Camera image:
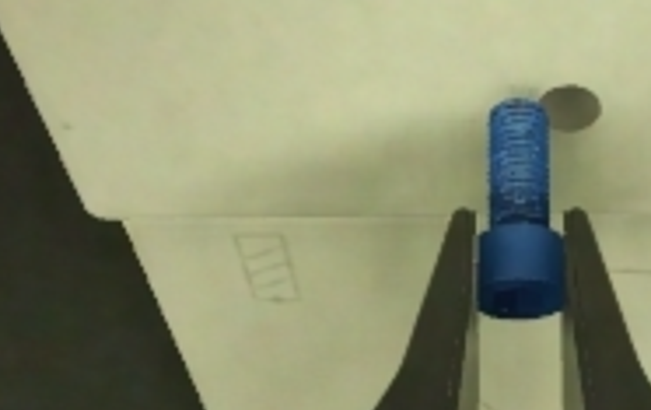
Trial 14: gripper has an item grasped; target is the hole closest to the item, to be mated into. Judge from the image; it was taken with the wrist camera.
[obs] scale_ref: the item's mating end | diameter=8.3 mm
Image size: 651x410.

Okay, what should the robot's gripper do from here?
Tilt the item's tail end 11° to the near side, pivoting on its leading end. Shift the item 7.1 mm right and 1.3 mm to the far side. Then slide it straight in.
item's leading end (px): [518, 115]
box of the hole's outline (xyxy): [536, 86, 600, 133]
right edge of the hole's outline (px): [600, 109]
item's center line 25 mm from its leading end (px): [521, 276]
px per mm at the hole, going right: 7.1
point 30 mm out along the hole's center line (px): [575, 278]
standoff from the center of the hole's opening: 2.2 mm
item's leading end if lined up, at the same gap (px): [569, 121]
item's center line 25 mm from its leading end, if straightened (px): [518, 255]
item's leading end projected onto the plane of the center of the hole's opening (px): [518, 104]
